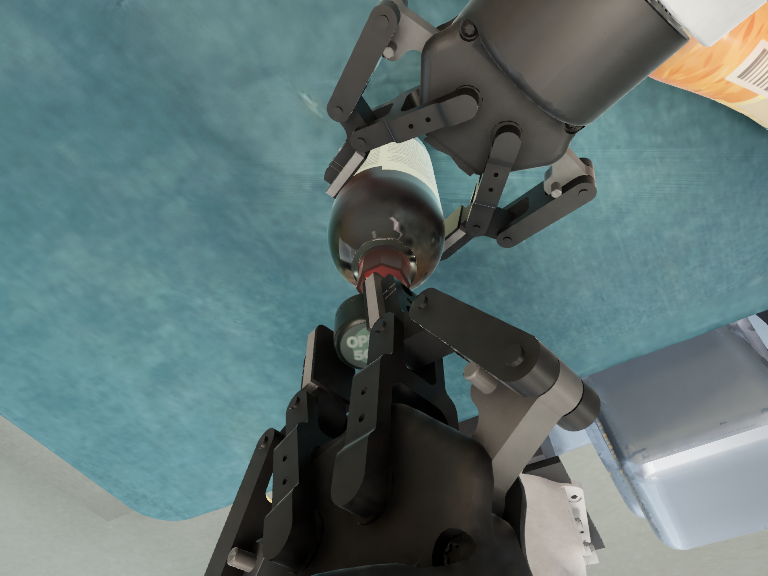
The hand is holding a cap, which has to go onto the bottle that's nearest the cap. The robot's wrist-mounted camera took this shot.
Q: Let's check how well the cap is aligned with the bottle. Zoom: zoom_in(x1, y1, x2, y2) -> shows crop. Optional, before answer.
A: zoom_in(310, 230, 470, 390)
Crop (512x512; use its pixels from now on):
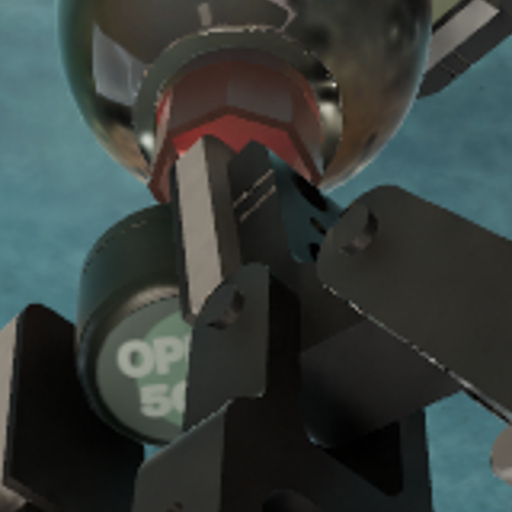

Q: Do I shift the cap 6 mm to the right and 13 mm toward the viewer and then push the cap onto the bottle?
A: Not yet. Tilt the cap's rear end 6.1° to the left, pivoting on its leading end. Then make that move, and guide it straight on.
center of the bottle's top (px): [234, 182]
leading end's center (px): [182, 289]
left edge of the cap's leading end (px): [77, 287]
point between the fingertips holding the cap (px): [155, 298]
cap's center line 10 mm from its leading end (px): [186, 331]
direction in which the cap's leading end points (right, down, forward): [-0.08, -0.51, 0.86]
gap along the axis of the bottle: 8 mm
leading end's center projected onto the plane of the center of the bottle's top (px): [185, 257]
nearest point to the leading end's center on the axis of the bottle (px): [232, 212]
